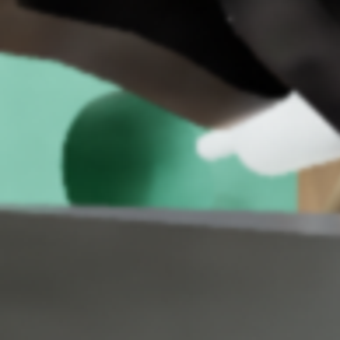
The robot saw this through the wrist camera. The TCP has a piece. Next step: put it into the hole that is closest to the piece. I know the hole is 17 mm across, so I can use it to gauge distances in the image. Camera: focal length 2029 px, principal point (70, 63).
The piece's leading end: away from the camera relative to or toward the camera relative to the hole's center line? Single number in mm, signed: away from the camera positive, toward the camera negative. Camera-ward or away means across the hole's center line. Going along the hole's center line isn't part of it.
+3.9
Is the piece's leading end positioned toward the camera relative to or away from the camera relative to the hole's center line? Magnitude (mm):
away, 3.9 mm
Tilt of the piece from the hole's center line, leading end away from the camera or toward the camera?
away
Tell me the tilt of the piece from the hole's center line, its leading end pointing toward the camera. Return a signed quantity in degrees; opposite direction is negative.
-3
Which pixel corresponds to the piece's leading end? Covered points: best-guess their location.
(202, 149)
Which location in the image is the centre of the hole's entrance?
(138, 177)
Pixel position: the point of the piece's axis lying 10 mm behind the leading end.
(266, 129)
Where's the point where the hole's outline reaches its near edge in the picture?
(70, 207)
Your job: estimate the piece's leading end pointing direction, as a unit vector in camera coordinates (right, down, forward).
[-0.51, 0.21, 0.83]
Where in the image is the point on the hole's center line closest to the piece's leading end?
(171, 163)
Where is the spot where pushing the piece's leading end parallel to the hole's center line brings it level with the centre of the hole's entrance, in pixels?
(169, 163)
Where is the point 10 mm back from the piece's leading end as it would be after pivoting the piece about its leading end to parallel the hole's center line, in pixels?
(266, 121)
